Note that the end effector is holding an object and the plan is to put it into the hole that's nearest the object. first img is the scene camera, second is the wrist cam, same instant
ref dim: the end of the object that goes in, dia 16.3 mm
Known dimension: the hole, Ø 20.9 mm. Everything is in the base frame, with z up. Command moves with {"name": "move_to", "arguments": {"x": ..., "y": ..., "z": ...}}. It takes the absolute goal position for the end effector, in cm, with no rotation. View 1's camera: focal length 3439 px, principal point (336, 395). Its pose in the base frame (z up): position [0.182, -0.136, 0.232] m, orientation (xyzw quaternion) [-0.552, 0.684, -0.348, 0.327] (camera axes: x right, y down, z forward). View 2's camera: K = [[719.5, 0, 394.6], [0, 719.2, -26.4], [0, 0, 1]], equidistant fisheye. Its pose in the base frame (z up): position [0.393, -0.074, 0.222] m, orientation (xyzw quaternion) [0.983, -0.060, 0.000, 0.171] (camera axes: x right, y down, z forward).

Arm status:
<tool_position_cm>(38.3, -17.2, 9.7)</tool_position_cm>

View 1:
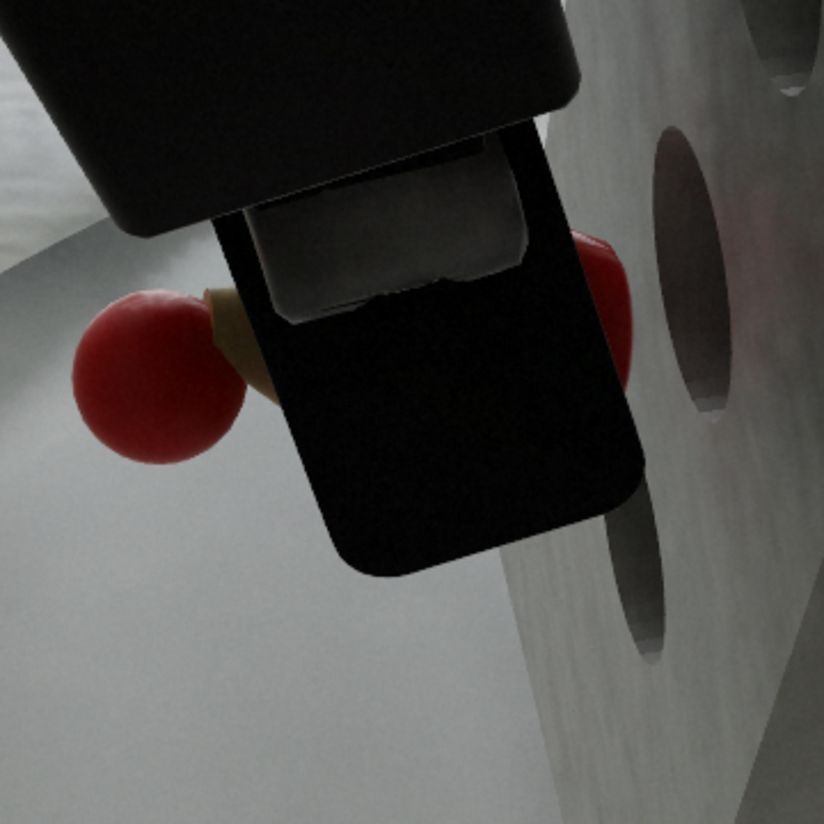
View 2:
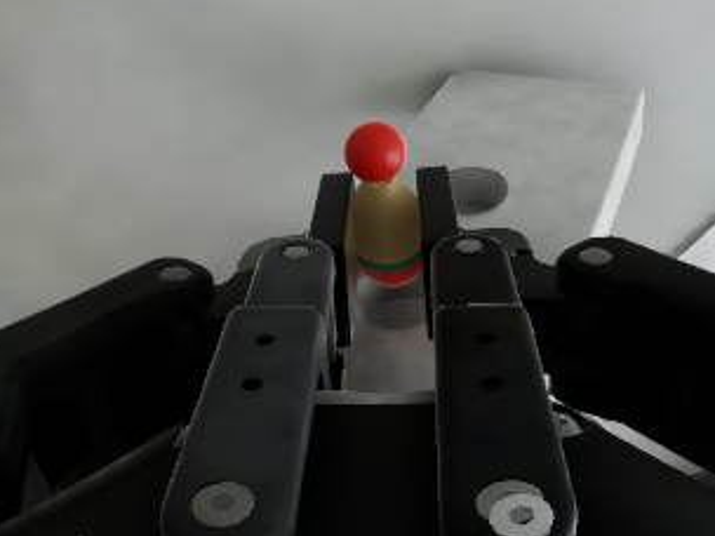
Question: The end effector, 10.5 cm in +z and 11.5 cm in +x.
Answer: {"name": "move_to", "arguments": {"x": 49.8, "y": -17.2, "z": 20.2}}
